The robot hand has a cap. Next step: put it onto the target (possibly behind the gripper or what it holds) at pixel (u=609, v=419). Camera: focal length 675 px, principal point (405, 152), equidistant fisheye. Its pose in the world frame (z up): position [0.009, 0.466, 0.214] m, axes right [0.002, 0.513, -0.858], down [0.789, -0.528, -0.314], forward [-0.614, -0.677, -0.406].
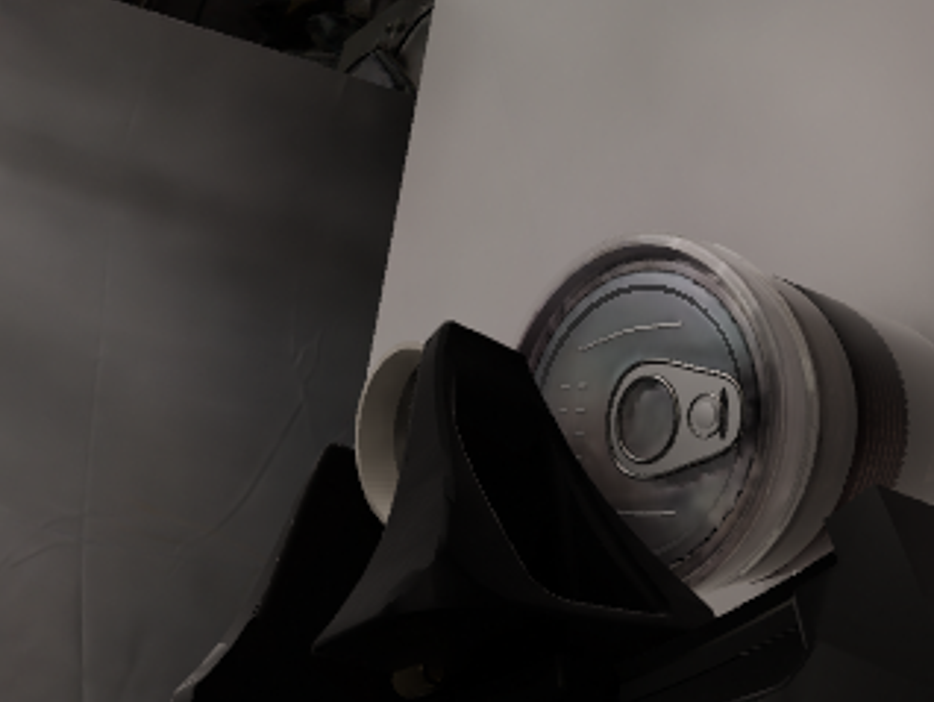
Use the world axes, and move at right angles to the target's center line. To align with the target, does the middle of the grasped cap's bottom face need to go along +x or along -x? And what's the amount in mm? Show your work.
Move down in the image ≈ -7.3 mm, along [0.95, -0.31, 0.00]
Move farther from the camera ≈ -32.0 mm, along [-0.31, -0.95, 0.00]
x: -7.3 × 0.95 + -32.0 × -0.31 = 3.0 mm
Answer: 3.0 mm +x
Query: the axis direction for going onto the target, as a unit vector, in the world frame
[0.00, 0.00, -1.00]
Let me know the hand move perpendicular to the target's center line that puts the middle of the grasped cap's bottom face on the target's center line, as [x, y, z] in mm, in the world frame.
[3.0, 32.7, 0.0]
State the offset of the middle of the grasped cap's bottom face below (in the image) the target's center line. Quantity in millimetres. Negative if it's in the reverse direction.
7.3
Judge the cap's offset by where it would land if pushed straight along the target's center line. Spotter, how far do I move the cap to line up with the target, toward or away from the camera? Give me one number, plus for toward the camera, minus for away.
+32.0 mm
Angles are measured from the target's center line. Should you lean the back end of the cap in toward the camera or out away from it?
away
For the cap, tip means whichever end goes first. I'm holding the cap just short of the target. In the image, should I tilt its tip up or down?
Down
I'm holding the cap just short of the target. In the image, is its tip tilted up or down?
Up
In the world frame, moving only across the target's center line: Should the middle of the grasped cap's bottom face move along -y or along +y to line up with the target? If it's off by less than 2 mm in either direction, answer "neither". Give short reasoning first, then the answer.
Move down in the image ≈ -7.3 mm, along [0.95, -0.31, 0.00]
Move farther from the camera ≈ -32.0 mm, along [-0.31, -0.95, 0.00]
y: -7.3 × -0.31 + -32.0 × -0.95 = 32.7 mm
Answer: +y
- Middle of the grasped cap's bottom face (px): (448, 438)
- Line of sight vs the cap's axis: 51°
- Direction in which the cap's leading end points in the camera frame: [0.81, 0.25, 0.53]
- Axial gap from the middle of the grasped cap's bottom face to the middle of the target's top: 14.0 mm
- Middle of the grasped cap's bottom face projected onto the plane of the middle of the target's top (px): (501, 444)
